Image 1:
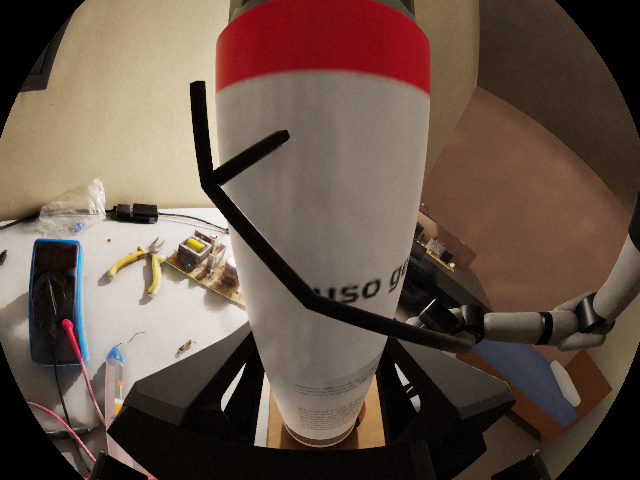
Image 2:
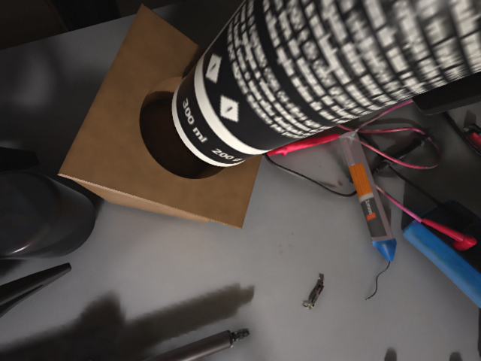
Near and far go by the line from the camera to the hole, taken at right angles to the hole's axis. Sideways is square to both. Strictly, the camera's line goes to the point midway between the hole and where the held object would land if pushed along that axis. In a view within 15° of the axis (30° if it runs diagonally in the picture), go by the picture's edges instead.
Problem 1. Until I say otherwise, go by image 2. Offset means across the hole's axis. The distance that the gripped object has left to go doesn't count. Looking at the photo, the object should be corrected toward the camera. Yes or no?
Yes

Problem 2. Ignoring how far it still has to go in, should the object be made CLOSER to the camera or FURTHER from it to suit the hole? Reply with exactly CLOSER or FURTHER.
CLOSER

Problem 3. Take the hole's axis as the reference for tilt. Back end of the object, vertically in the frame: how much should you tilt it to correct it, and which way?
3°, down

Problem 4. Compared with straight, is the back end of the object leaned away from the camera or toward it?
Away from the camera
